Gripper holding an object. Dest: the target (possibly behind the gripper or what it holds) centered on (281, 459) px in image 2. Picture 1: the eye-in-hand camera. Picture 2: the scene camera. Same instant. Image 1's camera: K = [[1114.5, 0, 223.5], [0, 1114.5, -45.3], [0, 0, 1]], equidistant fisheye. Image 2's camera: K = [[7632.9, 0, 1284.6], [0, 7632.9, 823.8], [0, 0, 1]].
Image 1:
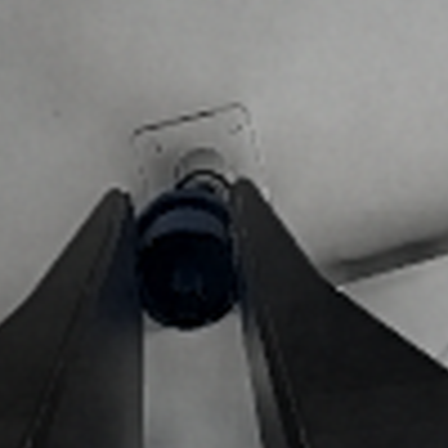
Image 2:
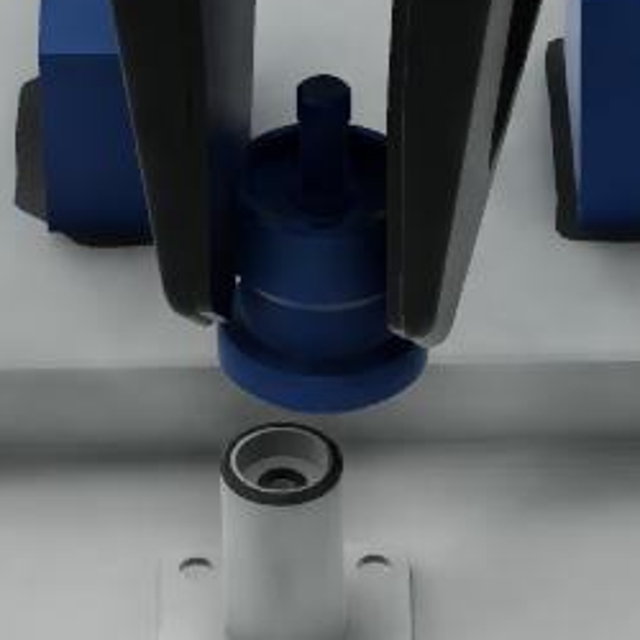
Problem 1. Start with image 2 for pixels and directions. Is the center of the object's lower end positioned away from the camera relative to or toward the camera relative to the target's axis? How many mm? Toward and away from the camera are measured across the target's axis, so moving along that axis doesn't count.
2.7 mm away

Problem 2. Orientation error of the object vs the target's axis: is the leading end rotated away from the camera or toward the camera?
toward

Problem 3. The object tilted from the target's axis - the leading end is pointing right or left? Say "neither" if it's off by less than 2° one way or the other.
neither

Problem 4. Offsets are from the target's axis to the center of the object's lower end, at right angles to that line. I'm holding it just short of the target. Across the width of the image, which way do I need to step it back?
To the left.
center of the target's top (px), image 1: (203, 200)
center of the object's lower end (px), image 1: (187, 238)
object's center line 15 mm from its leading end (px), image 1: (187, 281)
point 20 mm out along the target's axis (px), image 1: (205, 242)
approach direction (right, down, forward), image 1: [-0.03, -0.03, 1.00]
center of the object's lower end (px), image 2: (323, 354)
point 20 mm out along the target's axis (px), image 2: (275, 232)
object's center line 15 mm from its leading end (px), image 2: (323, 174)
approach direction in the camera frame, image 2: [-0.07, 0.72, 0.69]
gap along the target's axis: 7.0 mm
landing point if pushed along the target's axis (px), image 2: (324, 432)
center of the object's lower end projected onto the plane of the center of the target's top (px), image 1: (187, 224)

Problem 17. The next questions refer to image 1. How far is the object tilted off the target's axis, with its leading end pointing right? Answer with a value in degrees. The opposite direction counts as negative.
0
